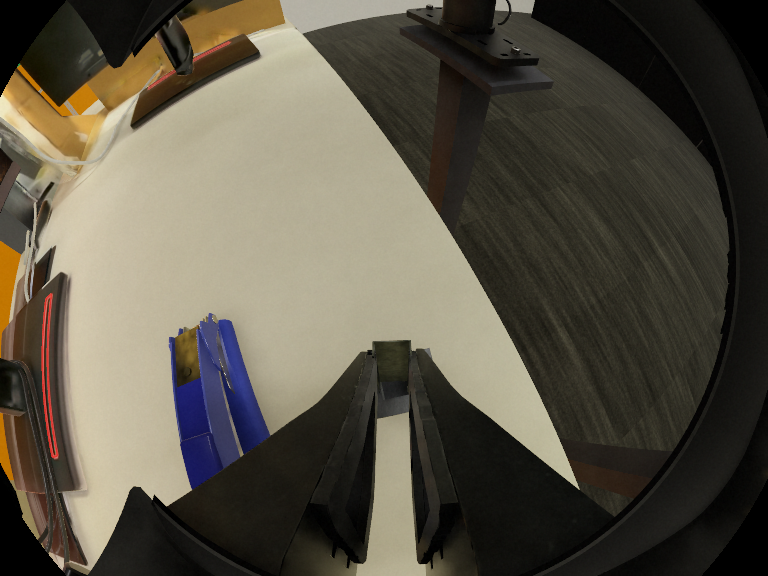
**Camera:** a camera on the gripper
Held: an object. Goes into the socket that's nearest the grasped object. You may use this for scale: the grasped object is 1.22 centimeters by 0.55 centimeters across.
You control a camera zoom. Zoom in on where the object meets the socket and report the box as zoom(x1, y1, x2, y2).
zoom(320, 320, 430, 430)
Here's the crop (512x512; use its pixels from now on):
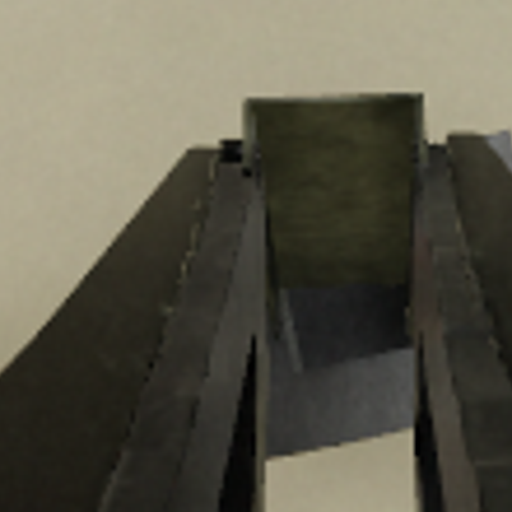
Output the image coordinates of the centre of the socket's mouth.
(368, 306)
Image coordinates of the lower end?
(343, 310)
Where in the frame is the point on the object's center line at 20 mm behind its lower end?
(338, 217)
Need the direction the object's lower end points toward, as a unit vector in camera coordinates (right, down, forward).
[0.05, 0.64, 0.77]
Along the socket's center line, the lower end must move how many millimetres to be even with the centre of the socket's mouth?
Can't tell exactly from nearly end-on: probably 0 to 14 mm. A look from the side would help.
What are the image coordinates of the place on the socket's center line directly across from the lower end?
(368, 304)
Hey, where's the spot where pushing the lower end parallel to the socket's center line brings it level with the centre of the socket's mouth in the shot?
(344, 312)
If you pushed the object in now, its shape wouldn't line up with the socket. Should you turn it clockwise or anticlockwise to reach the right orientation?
Turn it anticlockwise.
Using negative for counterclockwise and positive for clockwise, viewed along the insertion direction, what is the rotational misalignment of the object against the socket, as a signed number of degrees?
+11°
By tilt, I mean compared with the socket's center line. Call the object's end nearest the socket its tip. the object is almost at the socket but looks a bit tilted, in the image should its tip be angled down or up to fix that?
its tip should be angled up.
